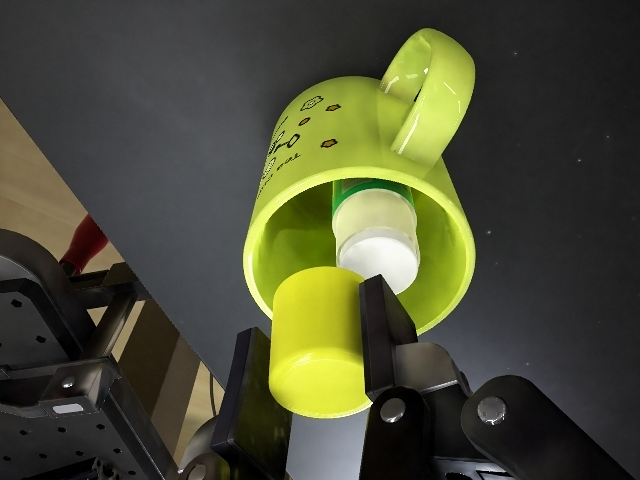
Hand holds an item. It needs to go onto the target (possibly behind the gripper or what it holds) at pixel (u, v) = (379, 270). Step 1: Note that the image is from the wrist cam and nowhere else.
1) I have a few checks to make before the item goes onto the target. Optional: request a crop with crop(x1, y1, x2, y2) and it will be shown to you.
crop(180, 190, 450, 460)
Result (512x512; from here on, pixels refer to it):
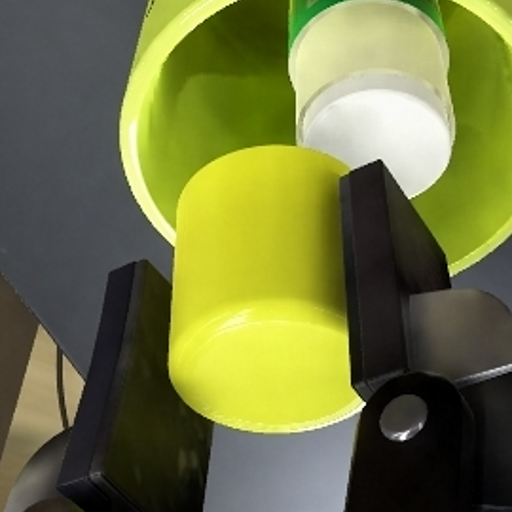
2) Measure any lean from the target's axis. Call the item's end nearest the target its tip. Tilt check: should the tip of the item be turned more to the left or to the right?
right
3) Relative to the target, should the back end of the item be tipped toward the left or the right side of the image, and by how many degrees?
Toward the left side, 2.1 degrees
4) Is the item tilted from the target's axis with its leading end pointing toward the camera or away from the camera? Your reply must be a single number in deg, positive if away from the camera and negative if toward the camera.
-5.1
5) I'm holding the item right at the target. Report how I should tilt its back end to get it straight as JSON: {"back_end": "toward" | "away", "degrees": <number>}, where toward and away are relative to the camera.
{"back_end": "toward", "degrees": 5.1}
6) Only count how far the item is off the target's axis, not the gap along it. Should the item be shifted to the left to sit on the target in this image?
No
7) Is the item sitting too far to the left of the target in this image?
Yes
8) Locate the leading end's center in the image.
x=275, y=214
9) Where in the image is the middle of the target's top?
x=377, y=152
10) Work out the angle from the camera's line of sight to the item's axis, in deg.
47.9°
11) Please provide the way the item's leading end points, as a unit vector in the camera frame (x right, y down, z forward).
[-0.02, -0.66, 0.75]
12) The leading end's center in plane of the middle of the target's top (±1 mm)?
No
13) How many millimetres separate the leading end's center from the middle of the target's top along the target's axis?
12.7 mm
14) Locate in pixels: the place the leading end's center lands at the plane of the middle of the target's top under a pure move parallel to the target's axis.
x=276, y=162
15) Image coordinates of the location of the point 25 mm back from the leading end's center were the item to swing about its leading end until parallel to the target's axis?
x=271, y=340
